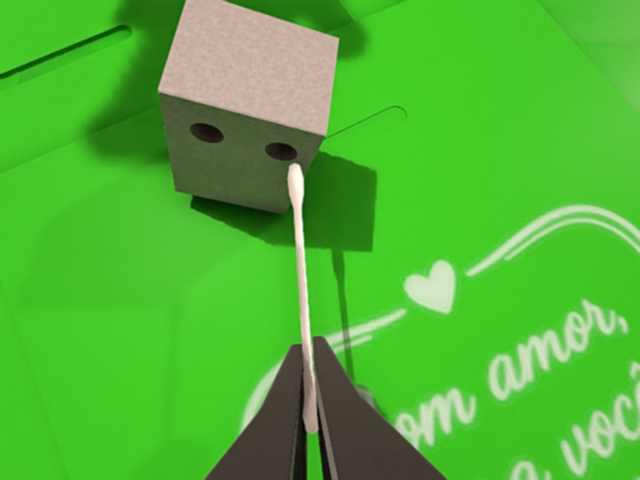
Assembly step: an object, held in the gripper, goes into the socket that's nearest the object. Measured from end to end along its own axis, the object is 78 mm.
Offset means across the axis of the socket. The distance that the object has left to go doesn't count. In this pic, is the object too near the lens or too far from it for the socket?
Too far
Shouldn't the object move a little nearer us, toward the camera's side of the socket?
Yes
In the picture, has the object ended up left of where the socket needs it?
No
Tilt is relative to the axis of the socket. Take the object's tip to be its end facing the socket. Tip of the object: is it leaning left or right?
Left.
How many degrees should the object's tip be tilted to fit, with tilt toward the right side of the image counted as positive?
11.2°
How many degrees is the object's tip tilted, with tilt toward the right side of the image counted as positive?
-11.2°
